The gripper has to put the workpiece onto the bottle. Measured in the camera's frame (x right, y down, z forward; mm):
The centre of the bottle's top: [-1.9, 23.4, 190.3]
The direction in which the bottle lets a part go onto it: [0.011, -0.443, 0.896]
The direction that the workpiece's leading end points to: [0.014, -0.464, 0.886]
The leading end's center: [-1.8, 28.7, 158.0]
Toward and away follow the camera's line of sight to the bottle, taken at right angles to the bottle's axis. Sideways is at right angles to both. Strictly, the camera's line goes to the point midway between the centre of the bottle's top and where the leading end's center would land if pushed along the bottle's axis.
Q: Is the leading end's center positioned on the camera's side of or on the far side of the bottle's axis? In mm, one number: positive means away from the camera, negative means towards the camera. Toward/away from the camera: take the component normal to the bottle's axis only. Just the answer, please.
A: -9.6
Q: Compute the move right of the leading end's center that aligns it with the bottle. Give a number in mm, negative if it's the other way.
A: -0.1
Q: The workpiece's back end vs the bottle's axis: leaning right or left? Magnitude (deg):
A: 0°
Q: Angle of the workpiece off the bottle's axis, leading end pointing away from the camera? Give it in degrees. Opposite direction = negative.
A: -1
